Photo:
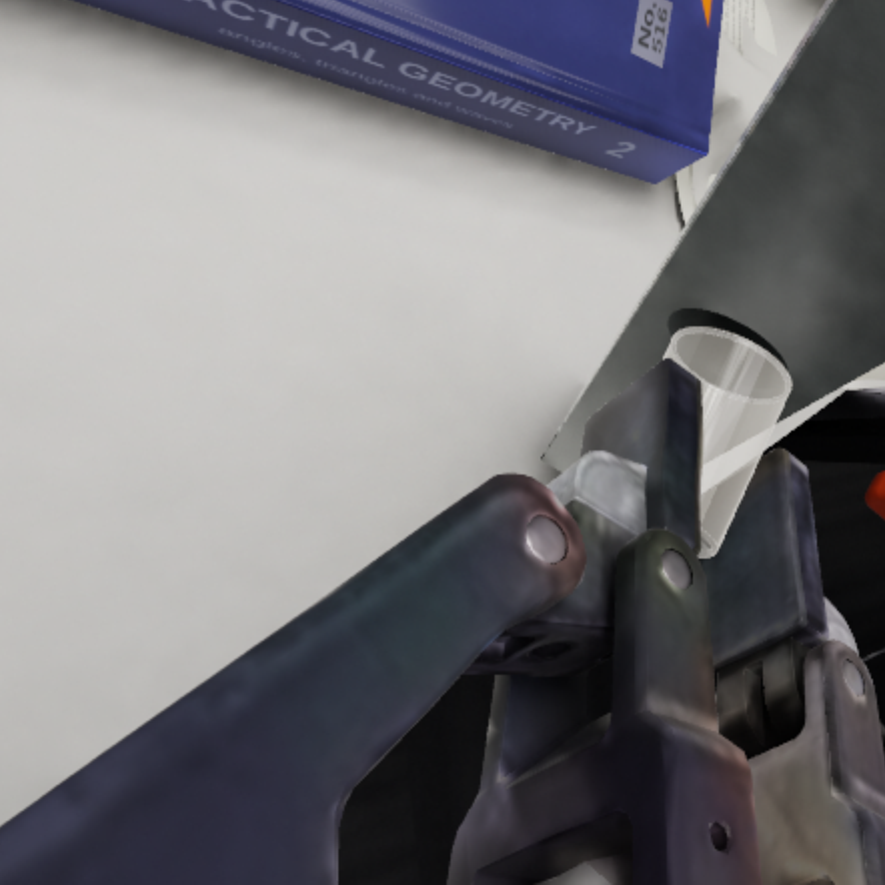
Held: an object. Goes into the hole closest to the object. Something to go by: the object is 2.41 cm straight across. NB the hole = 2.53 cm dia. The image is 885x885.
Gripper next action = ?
Swing the object's tail end 3.3° left and 2.2° farther from the camera, pivoting on its leading end. Shift the object 1.9 mm left and 1.4 mm farther from the camera. Then guide it straight in.
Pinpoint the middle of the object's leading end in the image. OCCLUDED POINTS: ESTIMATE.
[731, 365]
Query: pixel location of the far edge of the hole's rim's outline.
[715, 374]
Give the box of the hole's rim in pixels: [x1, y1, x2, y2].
[667, 308, 788, 389]
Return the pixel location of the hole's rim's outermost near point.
[741, 323]
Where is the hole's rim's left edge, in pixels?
[668, 319]
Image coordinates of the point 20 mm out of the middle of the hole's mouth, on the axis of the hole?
[679, 439]
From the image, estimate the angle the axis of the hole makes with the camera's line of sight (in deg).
65.0°
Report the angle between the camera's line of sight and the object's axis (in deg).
63.7°
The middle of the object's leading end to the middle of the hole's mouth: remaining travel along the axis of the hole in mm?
2.9 mm
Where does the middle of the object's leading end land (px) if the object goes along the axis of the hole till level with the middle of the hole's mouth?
[737, 352]
